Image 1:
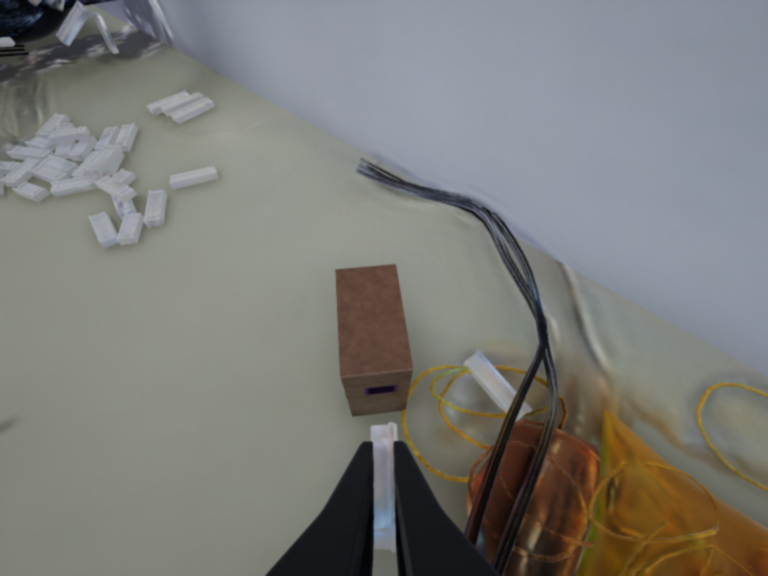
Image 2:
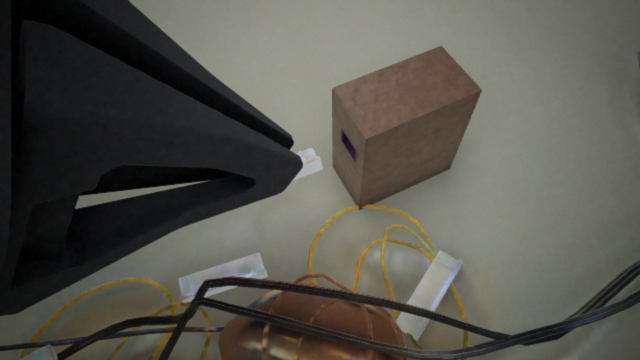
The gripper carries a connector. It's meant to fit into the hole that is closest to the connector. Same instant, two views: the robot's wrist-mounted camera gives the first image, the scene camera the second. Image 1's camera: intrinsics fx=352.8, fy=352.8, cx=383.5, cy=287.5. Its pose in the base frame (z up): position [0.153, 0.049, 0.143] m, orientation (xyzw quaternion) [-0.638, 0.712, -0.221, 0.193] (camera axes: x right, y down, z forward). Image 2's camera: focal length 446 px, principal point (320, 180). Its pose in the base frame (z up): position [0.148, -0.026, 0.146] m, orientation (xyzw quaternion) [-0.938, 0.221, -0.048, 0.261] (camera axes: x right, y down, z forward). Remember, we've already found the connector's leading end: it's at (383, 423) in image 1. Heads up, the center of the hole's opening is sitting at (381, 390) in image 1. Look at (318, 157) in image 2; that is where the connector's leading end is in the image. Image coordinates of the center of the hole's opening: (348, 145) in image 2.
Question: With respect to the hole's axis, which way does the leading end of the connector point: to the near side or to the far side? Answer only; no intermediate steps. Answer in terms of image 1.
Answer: near side
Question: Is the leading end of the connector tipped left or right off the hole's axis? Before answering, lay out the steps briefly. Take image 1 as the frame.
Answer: Leading end at (383, 423)
30 mm back along its center line: (385, 542)
If it were straight, that would be at (396, 542)
The difference has a component of 10.8 px left
At about 3.78 px/mm, that's 10.8 / 3.78 = 2.9 mm
Its back end leans asin(2.9 / 30) = 6° that way, so its leading end points right
=> right
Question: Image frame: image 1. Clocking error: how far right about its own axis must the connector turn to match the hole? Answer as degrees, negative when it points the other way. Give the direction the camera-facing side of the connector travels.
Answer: 18
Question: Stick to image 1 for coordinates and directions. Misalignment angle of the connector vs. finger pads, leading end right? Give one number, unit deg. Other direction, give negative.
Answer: 0
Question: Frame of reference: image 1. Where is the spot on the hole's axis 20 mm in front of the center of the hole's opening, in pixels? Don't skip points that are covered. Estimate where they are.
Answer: (388, 456)
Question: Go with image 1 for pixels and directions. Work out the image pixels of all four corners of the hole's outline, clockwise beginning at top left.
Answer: (367, 388), (394, 385), (394, 391), (368, 394)
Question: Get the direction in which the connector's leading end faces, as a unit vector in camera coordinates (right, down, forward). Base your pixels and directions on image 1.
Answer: [-0.02, -0.87, 0.50]
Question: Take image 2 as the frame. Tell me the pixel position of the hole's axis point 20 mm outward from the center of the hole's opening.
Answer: (291, 169)
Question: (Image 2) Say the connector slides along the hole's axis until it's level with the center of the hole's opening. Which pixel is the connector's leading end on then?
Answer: (347, 144)
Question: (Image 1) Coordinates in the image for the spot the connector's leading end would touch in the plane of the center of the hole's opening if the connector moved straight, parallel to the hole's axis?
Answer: (380, 390)
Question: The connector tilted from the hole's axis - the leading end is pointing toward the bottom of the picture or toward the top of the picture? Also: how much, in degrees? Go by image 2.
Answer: down, 2°
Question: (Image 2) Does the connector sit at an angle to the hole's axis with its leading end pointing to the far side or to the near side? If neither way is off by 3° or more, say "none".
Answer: near side
